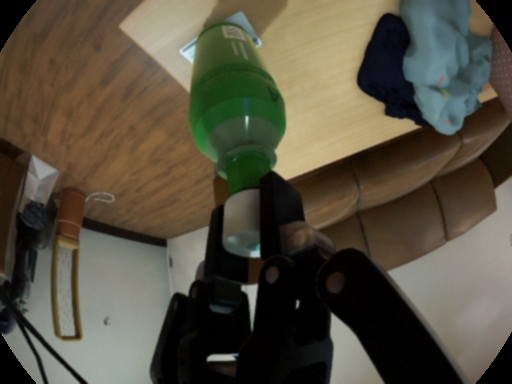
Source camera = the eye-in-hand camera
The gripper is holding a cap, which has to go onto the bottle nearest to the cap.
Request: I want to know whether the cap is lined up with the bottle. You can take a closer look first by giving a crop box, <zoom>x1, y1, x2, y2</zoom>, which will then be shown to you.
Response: <zoom>200, 180, 310, 290</zoom>
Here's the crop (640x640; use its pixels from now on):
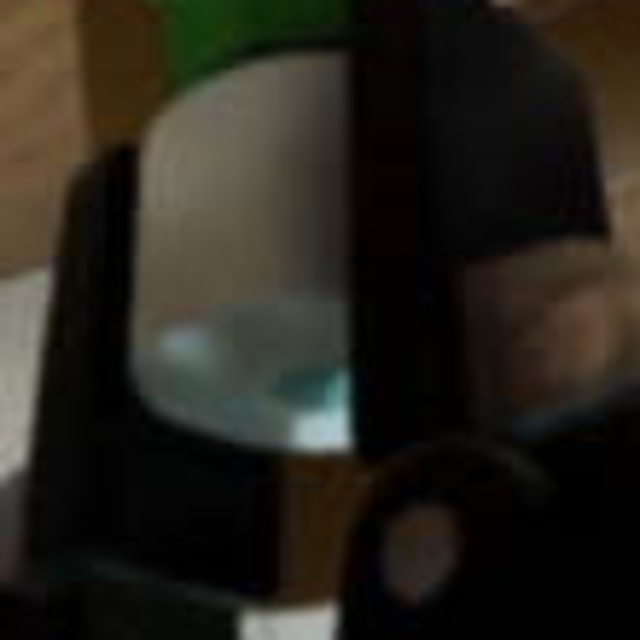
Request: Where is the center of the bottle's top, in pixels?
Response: (310,96)
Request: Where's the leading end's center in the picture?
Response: (321,160)
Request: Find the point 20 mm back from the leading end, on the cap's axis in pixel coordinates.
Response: (331,380)
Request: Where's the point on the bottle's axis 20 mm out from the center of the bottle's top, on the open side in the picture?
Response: (355,318)
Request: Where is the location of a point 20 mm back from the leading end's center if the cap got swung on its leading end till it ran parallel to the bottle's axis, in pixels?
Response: (368,391)
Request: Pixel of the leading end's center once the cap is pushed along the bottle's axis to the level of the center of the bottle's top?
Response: (308,95)
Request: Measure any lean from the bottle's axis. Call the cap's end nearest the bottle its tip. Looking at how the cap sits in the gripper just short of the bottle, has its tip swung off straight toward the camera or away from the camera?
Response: Its tip has swung 12° away from the camera.
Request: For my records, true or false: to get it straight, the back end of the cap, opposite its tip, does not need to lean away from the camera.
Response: False
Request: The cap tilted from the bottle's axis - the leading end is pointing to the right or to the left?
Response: right
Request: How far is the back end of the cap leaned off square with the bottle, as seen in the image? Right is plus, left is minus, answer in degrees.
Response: -7°
